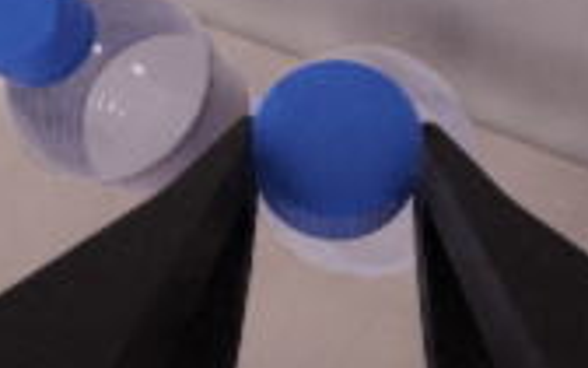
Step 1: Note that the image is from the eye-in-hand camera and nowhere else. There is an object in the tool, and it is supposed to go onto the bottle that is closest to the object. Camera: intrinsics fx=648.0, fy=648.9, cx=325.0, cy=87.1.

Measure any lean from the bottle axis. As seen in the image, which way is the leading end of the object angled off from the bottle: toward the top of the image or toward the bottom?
bottom
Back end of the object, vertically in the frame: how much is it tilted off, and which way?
12°, up
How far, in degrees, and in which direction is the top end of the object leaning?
7° to the right
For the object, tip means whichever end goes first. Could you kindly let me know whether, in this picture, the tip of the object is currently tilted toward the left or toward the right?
The tip is tilted toward the left.
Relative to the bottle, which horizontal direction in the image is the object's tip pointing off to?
Left
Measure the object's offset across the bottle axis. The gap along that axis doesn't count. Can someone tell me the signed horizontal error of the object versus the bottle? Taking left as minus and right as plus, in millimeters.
+1.2 mm
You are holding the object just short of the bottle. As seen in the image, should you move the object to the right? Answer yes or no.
No
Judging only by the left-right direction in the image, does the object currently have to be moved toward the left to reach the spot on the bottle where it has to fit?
Yes
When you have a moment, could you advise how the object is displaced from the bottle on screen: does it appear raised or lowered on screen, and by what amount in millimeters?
Lowered, 13.7 mm
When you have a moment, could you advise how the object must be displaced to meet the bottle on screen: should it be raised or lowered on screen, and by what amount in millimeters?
Raised, 13.7 mm
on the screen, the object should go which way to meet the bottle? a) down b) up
b
